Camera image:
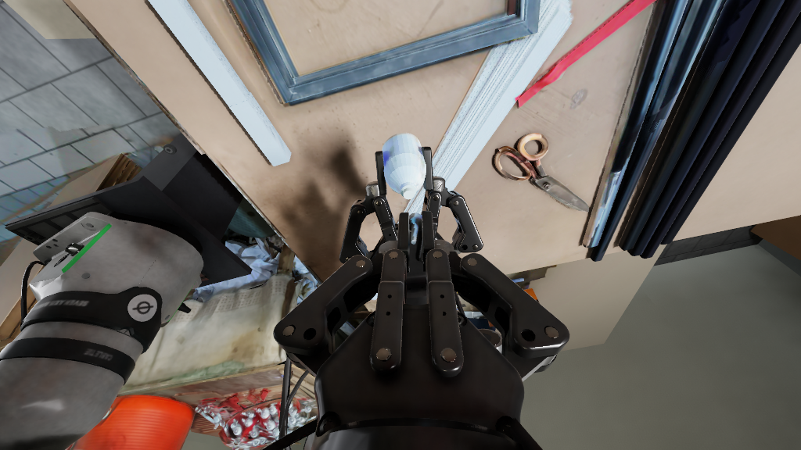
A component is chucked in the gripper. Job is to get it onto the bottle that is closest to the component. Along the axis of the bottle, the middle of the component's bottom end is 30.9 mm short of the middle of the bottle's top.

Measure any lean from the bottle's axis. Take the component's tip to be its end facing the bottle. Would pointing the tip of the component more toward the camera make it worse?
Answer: No

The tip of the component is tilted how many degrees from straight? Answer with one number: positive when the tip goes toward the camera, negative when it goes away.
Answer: -22°

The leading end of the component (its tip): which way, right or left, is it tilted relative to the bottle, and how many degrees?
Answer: Right, 6°

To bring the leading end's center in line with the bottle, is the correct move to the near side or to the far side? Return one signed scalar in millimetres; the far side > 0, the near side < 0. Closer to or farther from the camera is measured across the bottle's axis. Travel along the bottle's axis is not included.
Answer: 0

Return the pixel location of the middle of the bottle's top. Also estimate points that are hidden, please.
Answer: (409, 194)

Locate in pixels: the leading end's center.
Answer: (415, 221)

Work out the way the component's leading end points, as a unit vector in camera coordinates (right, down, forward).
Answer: [0.10, -0.40, 0.91]

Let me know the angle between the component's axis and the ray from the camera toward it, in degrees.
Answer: 23°

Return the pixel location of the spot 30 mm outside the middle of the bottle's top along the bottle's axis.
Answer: (413, 220)

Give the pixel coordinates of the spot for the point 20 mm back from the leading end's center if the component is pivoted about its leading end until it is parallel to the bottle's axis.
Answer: (419, 241)

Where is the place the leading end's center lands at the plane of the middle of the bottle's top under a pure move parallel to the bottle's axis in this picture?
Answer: (411, 194)
